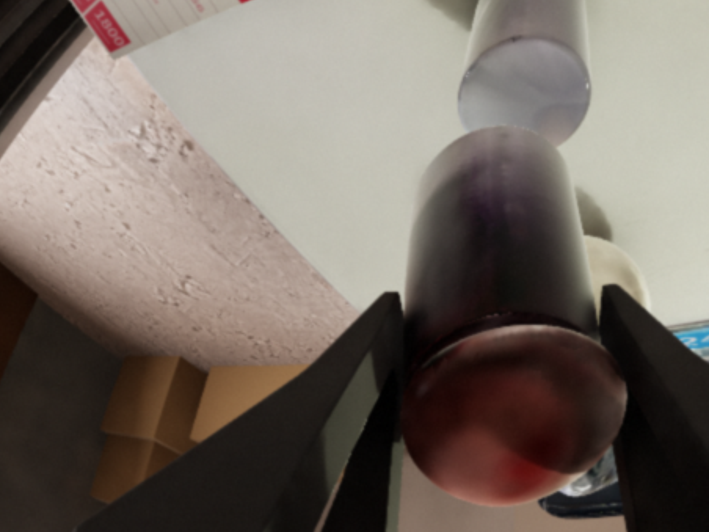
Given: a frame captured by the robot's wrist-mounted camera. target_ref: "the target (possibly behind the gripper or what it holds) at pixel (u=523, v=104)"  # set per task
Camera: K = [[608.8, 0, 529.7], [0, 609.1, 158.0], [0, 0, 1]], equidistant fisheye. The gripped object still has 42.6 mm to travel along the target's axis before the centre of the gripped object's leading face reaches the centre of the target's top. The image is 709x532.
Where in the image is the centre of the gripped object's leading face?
(491, 214)

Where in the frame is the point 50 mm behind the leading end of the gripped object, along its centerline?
(500, 363)

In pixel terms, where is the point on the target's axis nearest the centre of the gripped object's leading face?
(515, 216)

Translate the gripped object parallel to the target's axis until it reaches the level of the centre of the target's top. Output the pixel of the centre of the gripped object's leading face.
(503, 102)

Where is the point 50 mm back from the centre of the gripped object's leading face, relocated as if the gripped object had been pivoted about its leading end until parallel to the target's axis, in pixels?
(472, 404)

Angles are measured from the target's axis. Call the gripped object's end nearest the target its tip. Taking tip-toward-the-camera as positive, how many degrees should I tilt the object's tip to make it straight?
18 degrees

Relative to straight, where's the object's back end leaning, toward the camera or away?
It's leaning toward the camera.

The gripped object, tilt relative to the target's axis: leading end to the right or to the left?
left

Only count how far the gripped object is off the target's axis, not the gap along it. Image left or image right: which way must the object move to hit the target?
Image right

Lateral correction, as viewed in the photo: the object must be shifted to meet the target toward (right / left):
Right

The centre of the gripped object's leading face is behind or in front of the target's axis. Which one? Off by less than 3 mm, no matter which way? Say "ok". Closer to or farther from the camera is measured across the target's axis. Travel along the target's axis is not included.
ok

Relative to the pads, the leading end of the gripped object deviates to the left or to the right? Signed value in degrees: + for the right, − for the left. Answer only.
-2
